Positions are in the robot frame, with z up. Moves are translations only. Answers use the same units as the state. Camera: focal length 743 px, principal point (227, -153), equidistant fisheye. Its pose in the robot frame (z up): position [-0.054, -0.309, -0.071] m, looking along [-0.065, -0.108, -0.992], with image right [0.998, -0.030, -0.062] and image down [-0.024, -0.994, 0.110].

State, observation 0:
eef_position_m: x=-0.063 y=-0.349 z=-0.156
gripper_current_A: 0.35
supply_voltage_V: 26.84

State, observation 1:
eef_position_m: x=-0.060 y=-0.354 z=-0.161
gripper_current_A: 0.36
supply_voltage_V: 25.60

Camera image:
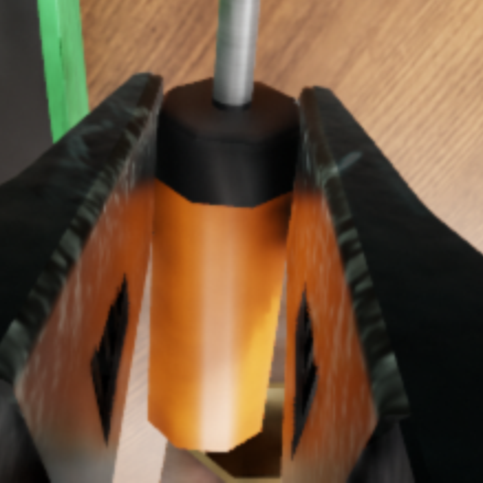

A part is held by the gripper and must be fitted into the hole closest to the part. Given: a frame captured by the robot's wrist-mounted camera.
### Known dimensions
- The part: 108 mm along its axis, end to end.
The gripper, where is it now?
x=-0.060 y=-0.354 z=-0.161

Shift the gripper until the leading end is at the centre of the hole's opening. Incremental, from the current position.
x=0.009 y=-0.008 z=-0.003

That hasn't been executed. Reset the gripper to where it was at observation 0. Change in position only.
x=-0.003 y=0.005 z=0.005

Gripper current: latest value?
0.36 A
